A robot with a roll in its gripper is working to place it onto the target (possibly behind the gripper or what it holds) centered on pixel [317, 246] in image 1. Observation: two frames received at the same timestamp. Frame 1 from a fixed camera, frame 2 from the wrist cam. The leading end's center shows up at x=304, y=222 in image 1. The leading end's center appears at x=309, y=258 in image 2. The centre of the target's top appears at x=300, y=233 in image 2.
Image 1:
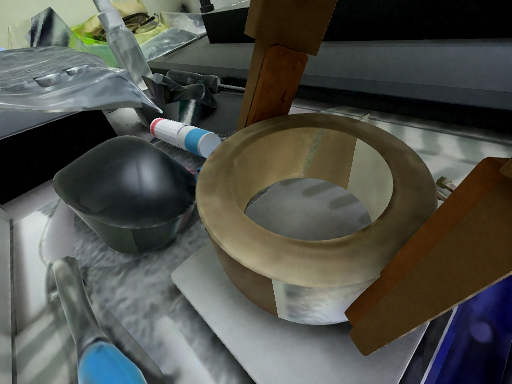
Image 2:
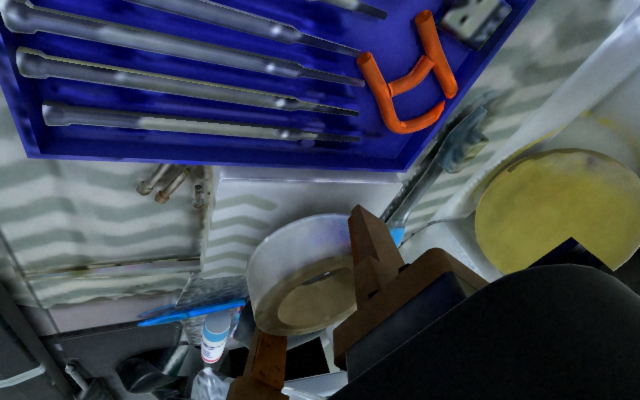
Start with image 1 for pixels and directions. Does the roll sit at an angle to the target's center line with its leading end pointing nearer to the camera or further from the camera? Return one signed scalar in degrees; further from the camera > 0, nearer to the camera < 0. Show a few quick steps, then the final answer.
If it were straight, the roll would be seen about 41° from end-on
It's seen about 37° from end-on
Its rear end leans 41 - 37 = 4° nearer to the camera, so its leading end points further from the camera
Final answer: 4
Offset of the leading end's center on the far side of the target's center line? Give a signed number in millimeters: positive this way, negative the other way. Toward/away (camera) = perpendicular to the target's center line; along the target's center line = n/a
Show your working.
Image 1: leading end at x=304, y=222, target at x=317, y=246
Image 2: leading end at x=309, y=258, target at x=300, y=233
Let g be the gap along the axis, d the offset away from image 1's camera, and s the offset to the right in image 1
s ≈ -2.6 mm
In image 1 it looks 6.9 mm out along the axis: 0.58 g + 0.81 d + 0.02 s = 6.9
In image 2 it looks 11.2 mm out along the axis: 0.86 g + 0.13 d - 0.5 s = 11.2
Solving: g = 11.5 mm, d = 0.4 mm
Final answer: 0.4
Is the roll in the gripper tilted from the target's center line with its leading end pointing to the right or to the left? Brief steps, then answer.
Leading end at x=304, y=222
10 mm back along its center line: x=305, y=198
If it were straight, that would be at x=300, y=197
The difference has a component of 4.3 px to the right
At about 3.93 px/mm, that's 4.3 / 3.93 = 1.1 mm
Its rear end leans asin(1.1 / 10) = 6° that way, so its leading end points to the left
Final answer: left
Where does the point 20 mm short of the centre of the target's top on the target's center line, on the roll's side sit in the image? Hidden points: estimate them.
x=311, y=200
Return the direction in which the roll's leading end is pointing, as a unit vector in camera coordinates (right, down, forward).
[0.12, 0.69, 0.71]
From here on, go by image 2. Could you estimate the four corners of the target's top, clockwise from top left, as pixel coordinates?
x=218, y=178, x=406, y=183, x=344, y=263, x=200, y=280
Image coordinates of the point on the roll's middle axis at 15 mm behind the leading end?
x=321, y=289
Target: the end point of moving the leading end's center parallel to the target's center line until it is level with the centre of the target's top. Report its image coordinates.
x=302, y=236
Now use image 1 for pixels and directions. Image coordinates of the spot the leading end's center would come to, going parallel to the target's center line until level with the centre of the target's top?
x=308, y=246
